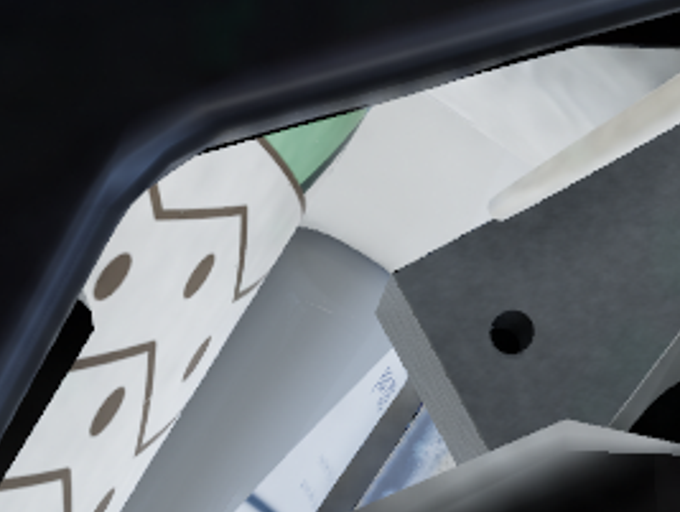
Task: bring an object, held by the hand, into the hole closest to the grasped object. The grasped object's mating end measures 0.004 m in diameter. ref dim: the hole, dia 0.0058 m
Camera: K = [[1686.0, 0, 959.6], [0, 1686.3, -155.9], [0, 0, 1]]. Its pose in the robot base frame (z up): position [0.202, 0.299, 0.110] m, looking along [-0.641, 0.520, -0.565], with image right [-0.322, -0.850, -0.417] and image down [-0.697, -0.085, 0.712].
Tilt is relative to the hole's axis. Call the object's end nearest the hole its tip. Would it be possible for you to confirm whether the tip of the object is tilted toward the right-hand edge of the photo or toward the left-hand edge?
It is tilted toward the left-hand edge.

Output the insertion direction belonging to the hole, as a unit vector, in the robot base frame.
[-0.71, 0.70, 0.00]

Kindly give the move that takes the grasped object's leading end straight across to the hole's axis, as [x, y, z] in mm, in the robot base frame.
[-7.6, -7.7, 11.8]

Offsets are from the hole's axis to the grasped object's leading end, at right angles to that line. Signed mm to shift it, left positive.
-4.3 mm

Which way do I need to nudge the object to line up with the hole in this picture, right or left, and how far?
Right, 4.3 mm

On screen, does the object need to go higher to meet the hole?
No

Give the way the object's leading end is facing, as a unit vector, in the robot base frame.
[-0.54, 0.83, 0.12]
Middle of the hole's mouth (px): [512, 332]
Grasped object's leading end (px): [498, 208]
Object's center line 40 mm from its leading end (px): [627, 129]
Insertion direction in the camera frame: [-0.37, 0.44, 0.82]

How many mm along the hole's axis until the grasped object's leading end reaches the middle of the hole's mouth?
Hard to tell when looking along the axis: about 0 to 10 mm. A look from the side would help.
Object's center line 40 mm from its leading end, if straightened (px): [547, 119]
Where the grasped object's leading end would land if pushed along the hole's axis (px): [494, 215]
